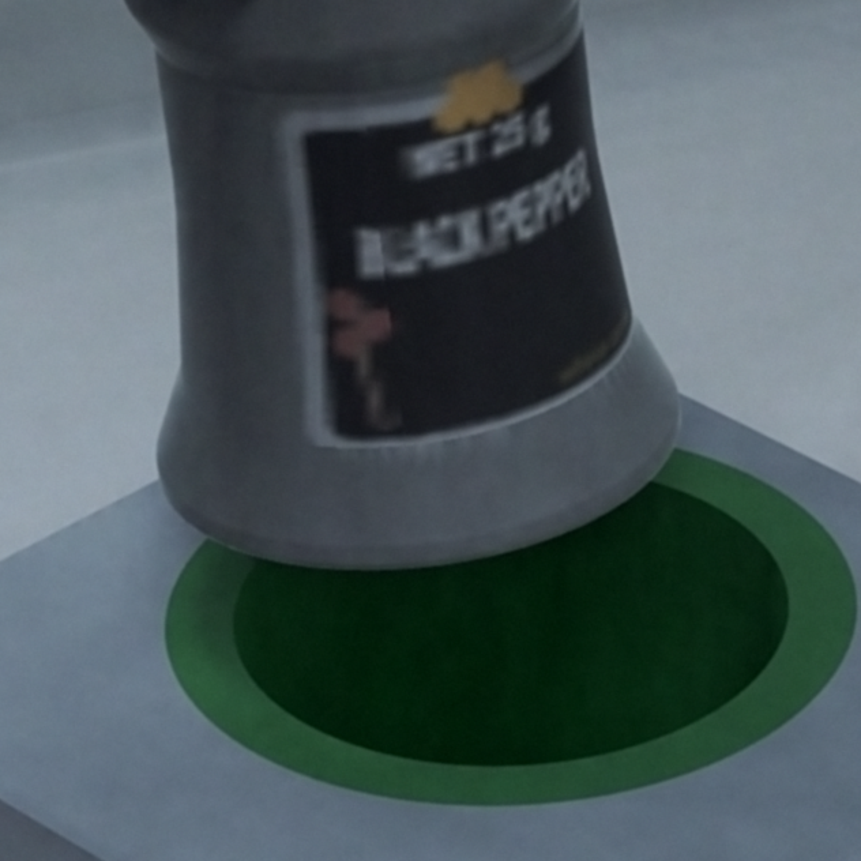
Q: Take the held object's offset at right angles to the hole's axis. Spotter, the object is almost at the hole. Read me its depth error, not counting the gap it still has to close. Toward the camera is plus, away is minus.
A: -2.6 mm
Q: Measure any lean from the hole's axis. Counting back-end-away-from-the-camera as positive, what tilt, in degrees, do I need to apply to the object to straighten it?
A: -5 degrees
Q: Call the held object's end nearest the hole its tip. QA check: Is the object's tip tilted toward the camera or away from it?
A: The tip is tilted 5° toward the camera.
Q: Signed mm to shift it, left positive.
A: -6.9 mm
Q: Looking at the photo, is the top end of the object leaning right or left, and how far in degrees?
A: Left, 4°
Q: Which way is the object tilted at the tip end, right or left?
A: Right
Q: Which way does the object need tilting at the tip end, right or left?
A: Left
